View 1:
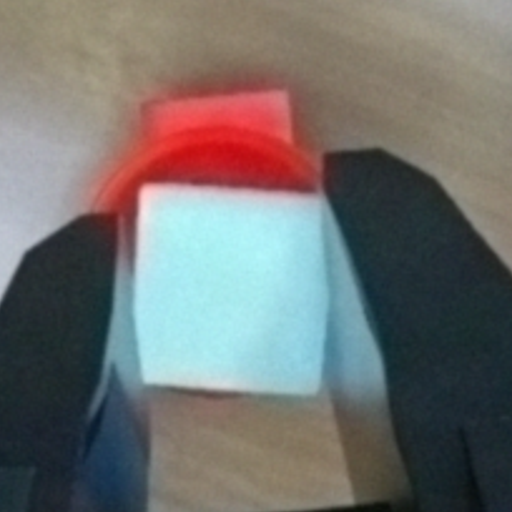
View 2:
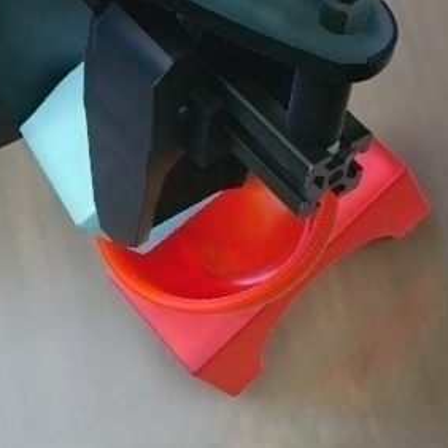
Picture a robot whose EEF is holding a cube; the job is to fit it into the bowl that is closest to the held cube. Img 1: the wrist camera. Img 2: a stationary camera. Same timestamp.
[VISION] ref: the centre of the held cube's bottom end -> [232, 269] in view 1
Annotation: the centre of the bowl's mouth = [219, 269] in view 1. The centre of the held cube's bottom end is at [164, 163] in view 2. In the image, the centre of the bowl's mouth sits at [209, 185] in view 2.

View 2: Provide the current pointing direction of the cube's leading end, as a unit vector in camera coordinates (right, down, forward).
[0.41, 0.24, 0.88]
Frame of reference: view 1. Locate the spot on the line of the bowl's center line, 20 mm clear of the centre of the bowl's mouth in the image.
[215, 303]
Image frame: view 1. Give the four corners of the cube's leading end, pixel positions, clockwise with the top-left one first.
[159, 183], [316, 194], [303, 353], [150, 342]
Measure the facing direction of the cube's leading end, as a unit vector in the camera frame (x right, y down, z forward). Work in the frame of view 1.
[0.08, -0.08, 0.99]
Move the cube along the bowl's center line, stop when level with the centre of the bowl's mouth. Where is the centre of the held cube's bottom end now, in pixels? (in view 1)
[233, 251]
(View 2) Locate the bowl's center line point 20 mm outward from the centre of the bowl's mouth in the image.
[170, 147]
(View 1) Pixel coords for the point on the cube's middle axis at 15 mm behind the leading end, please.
[232, 283]
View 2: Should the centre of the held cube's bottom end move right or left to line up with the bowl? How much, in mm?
3.8 mm right
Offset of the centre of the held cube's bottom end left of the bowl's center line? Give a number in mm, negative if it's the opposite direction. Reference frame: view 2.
3.8
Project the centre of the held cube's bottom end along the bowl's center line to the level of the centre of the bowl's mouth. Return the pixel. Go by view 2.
[189, 186]
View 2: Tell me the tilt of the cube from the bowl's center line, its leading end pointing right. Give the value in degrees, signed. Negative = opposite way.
5
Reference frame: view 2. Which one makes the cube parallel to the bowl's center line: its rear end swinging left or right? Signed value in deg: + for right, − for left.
5
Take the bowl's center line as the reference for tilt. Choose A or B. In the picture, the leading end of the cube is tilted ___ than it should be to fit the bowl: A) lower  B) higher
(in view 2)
B
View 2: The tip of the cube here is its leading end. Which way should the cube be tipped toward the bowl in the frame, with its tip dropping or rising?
dropping
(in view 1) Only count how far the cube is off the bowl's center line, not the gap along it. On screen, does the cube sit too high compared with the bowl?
Yes
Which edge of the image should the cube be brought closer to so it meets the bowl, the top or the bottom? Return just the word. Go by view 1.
bottom
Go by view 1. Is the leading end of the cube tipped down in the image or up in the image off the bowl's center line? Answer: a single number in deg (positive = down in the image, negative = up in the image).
7
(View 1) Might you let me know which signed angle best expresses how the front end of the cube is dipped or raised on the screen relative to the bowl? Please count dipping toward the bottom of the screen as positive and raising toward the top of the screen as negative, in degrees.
+7°
